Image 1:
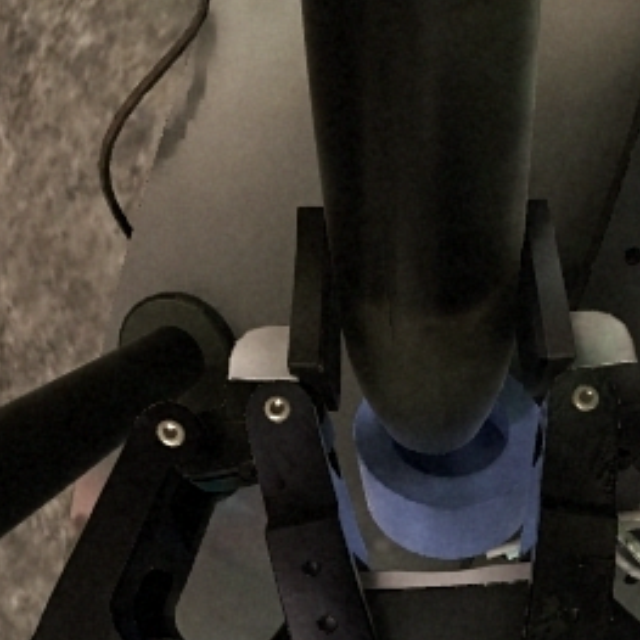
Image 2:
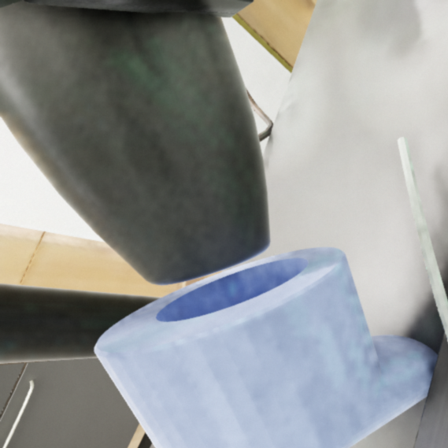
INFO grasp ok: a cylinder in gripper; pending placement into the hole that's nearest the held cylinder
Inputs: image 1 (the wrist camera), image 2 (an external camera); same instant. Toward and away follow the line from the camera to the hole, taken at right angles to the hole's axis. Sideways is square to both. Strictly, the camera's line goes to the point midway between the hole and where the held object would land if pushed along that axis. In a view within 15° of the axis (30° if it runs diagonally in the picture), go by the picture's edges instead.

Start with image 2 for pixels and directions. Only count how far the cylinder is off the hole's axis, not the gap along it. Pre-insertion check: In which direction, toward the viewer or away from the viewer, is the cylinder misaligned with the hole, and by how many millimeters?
Away from the viewer, 3.1 mm

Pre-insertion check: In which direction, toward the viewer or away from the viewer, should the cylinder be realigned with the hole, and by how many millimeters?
Toward the viewer, 3.1 mm

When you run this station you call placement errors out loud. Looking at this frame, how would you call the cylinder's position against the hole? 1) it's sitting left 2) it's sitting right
1

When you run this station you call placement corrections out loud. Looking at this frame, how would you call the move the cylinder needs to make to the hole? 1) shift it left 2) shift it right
2
